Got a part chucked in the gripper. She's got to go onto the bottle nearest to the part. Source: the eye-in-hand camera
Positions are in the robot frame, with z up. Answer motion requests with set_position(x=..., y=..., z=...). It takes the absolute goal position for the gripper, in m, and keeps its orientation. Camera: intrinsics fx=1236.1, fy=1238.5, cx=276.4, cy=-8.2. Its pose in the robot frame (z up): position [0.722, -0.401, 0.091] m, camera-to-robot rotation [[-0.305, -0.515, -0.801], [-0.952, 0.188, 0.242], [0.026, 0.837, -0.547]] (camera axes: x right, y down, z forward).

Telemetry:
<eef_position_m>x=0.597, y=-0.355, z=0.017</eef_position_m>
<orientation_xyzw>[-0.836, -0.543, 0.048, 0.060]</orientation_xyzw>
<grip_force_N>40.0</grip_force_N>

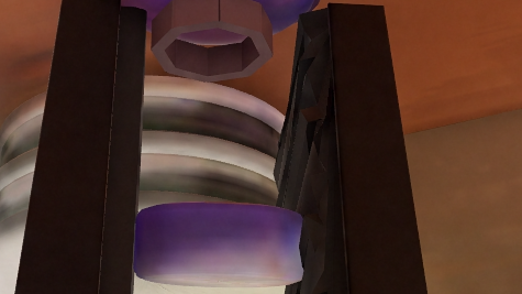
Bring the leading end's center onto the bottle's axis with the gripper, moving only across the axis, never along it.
set_position(x=0.600, y=-0.355, z=0.017)
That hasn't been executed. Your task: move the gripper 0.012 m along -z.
set_position(x=0.597, y=-0.355, z=0.005)
